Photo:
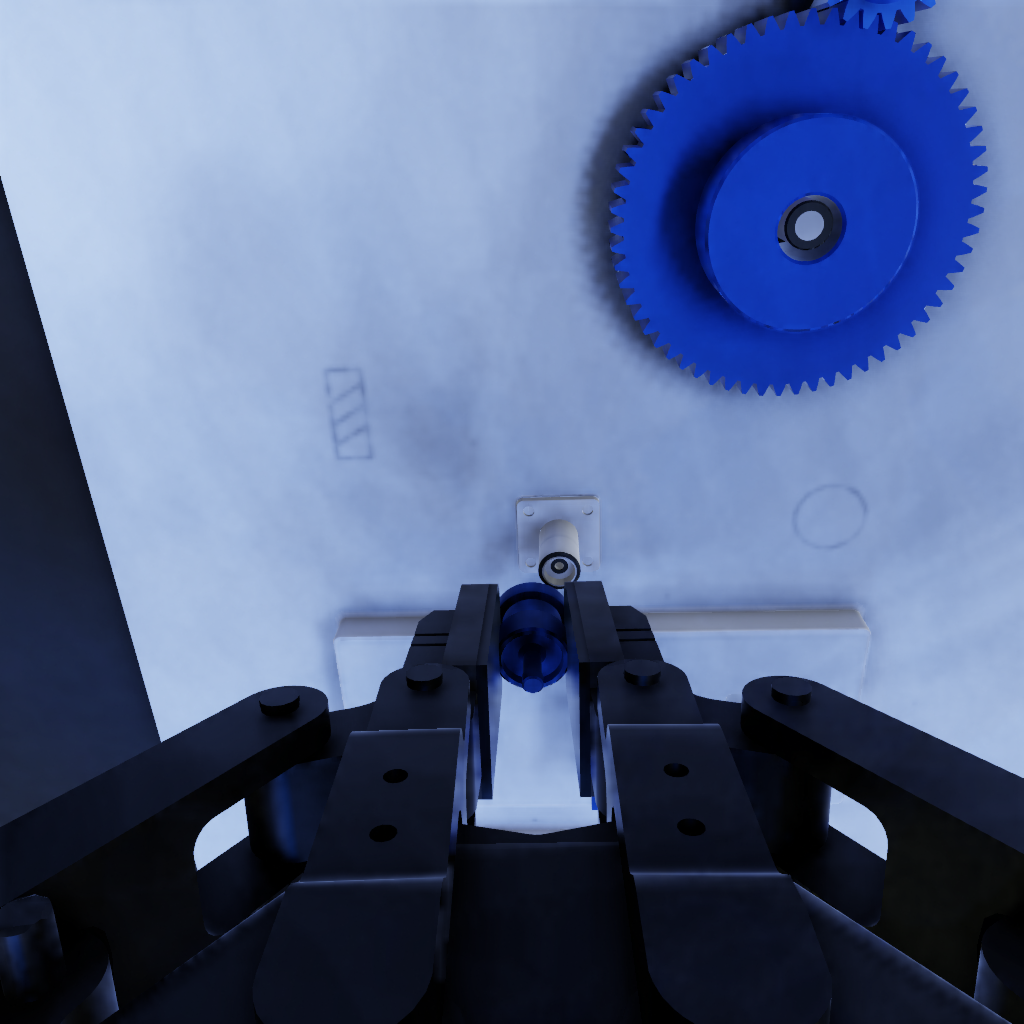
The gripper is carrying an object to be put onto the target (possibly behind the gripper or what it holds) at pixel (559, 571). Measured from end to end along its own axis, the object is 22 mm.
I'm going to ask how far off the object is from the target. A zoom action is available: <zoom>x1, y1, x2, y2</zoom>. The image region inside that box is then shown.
<zoom>420, 490, 650, 720</zoom>
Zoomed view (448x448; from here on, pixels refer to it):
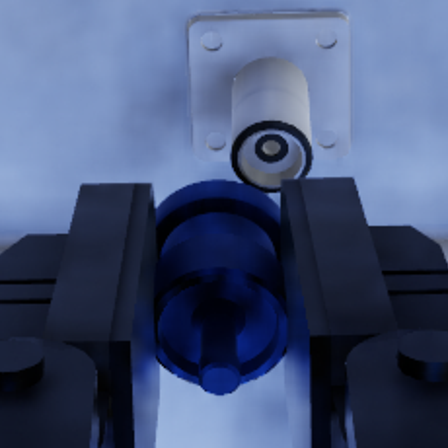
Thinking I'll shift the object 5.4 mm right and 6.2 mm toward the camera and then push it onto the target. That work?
Yes. It's already straight, so go ahead.
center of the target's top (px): (271, 159)
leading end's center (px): (218, 239)
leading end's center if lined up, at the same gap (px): (272, 186)
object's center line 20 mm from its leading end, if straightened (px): (214, 359)
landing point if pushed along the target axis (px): (219, 210)
